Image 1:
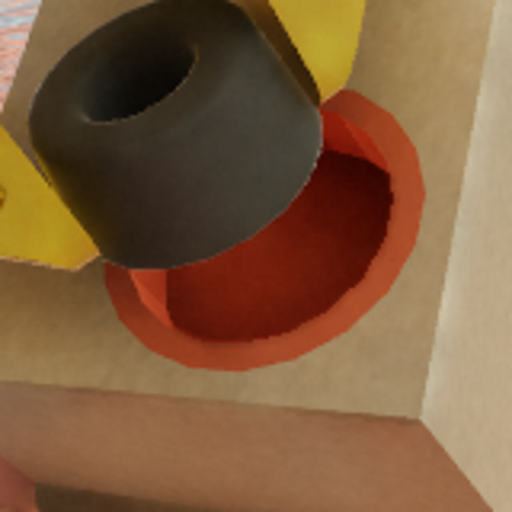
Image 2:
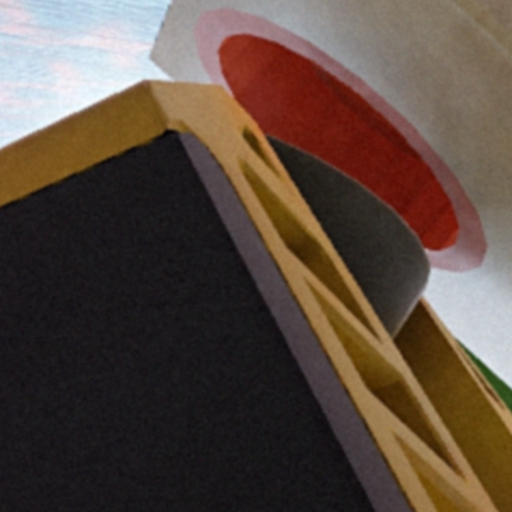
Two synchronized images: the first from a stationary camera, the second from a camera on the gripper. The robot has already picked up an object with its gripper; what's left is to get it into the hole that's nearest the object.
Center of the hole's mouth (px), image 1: (253, 218)

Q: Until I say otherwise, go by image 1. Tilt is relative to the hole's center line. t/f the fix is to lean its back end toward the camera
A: true
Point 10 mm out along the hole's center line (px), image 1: (208, 163)
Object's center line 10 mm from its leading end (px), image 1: (151, 102)

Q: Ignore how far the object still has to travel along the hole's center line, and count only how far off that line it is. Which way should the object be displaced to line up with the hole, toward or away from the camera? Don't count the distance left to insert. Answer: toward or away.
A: toward

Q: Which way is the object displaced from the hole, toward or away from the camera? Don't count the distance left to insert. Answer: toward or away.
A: away
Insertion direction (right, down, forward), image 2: [0.65, -0.72, 0.25]
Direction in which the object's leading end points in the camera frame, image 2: [0.47, -0.83, 0.31]
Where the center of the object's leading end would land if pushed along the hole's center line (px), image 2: (347, 144)
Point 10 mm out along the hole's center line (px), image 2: (261, 229)
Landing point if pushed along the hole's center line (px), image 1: (228, 213)
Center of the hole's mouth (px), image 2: (334, 145)
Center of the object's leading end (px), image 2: (298, 201)
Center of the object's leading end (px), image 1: (198, 177)

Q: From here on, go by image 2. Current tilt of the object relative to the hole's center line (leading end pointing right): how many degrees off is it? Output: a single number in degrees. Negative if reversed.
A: -12

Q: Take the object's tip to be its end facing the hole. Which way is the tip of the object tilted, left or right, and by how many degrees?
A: Left, 12 degrees

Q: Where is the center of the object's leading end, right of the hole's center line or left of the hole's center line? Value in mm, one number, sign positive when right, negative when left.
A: 0.8

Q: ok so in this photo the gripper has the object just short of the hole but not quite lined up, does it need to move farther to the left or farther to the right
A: farther to the left
